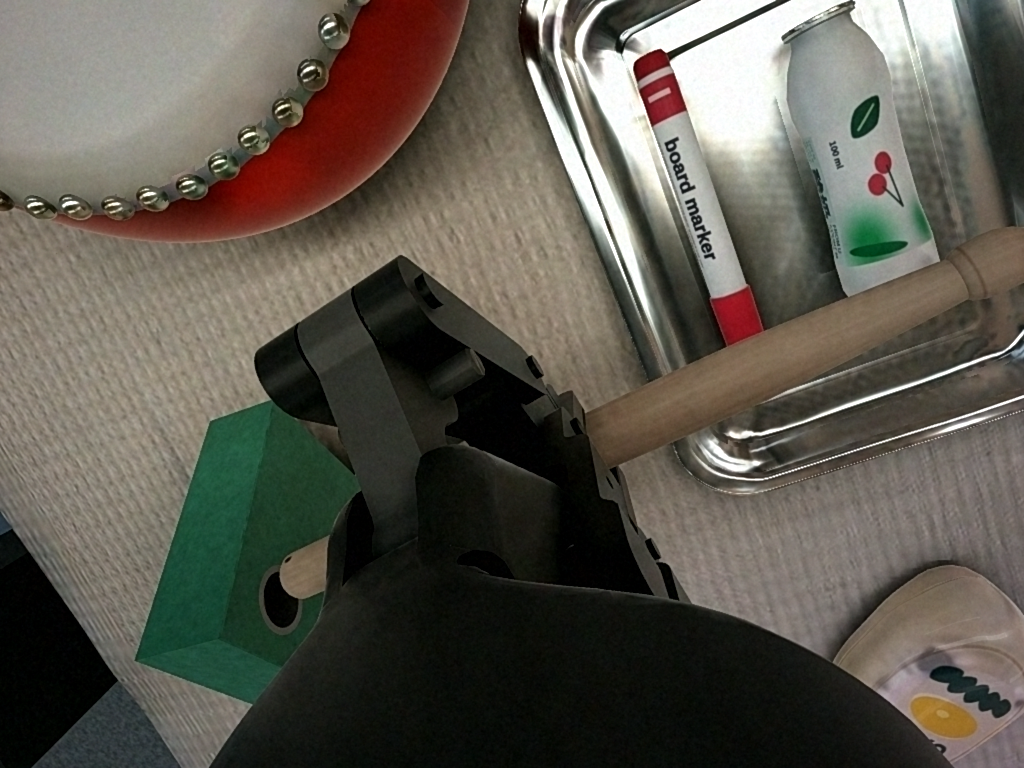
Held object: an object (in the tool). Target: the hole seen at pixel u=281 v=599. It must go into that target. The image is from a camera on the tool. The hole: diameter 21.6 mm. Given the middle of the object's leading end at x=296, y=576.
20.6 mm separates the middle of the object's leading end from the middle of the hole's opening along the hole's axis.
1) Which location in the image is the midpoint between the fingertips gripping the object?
x=566, y=456
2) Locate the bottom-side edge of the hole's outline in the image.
x=286, y=627
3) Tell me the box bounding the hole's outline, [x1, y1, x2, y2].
[263, 571, 298, 627]
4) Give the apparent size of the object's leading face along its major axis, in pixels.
46 px
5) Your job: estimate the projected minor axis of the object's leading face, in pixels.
36 px
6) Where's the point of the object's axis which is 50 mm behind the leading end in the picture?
x=397, y=531
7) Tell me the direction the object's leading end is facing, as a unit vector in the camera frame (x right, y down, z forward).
[-0.81, 0.43, 0.40]
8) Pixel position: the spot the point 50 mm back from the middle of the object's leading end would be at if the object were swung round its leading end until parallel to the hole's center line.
x=420, y=542
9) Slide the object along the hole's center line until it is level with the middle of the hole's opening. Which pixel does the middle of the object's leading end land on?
x=248, y=589
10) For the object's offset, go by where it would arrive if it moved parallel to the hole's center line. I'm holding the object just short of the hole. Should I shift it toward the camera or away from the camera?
I should shift it away from the camera.
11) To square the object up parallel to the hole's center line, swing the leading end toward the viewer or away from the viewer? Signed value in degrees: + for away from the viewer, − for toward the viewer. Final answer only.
-13.9
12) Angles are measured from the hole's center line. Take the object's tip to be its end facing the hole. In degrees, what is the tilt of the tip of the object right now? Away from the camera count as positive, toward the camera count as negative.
+13.9°
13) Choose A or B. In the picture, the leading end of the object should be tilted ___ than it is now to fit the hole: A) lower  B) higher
B
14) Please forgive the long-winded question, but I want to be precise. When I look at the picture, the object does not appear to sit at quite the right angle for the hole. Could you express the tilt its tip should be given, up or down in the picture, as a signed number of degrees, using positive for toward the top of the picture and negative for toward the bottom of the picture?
+6.1°
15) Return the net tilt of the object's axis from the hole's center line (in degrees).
15.2°
